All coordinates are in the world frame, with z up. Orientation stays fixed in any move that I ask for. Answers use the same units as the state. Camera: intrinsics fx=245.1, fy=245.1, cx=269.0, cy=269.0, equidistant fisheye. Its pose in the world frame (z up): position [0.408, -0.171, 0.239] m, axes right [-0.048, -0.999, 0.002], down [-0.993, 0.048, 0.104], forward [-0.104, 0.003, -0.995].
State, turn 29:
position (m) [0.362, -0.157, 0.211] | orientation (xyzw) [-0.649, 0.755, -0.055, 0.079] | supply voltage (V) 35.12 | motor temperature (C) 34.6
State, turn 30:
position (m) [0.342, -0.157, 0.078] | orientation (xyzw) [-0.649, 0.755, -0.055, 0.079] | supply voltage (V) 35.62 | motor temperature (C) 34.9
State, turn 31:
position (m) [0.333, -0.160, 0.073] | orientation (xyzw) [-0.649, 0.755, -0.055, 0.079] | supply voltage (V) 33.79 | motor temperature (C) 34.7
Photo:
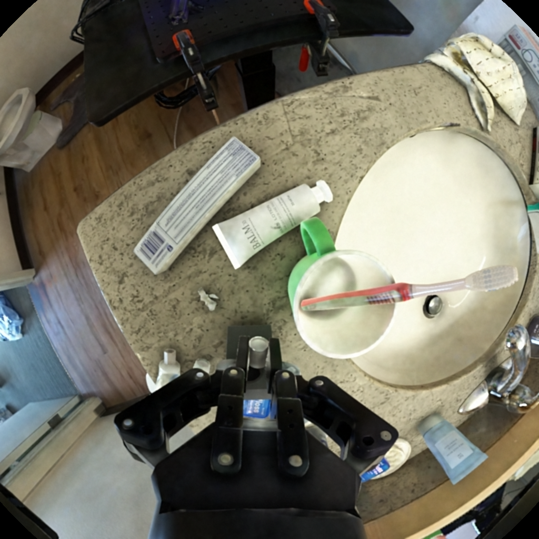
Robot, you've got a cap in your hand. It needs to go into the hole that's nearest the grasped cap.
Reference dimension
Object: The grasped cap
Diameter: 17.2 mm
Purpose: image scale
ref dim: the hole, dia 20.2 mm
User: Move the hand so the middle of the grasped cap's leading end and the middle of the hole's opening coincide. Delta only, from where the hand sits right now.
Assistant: [-0.015, 0.009, -0.010]
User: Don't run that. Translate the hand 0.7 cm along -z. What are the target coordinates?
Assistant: [0.333, -0.160, 0.066]
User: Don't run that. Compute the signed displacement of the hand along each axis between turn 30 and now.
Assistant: [-0.009, -0.003, -0.005]
